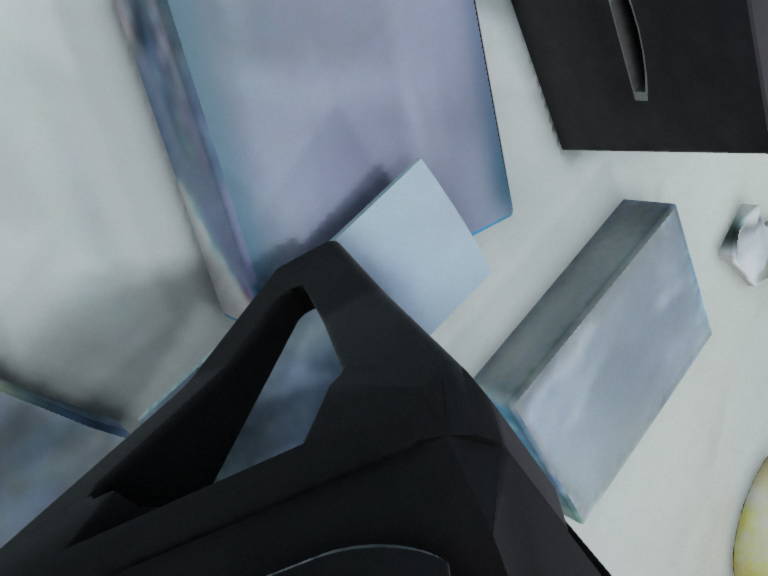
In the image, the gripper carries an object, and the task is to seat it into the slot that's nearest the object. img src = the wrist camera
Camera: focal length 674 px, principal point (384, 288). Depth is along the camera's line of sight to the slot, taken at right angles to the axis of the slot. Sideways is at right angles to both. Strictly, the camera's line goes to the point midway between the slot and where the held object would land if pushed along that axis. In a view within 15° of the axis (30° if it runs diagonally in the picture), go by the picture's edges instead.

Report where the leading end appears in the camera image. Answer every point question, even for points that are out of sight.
(458, 218)
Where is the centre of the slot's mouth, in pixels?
(627, 30)
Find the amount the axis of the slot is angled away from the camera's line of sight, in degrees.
40°
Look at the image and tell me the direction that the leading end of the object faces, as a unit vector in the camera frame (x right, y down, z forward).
[0.71, -0.68, 0.18]
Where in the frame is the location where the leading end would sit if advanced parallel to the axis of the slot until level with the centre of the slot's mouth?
(639, 40)
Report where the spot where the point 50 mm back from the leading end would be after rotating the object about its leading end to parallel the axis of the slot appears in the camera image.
(297, 377)
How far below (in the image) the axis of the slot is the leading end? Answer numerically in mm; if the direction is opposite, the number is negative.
4
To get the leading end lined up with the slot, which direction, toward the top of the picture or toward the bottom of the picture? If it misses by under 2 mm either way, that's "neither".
up
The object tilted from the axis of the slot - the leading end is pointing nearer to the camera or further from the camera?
nearer
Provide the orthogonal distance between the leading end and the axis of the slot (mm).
4 mm
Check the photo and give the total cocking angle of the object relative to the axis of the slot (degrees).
13°
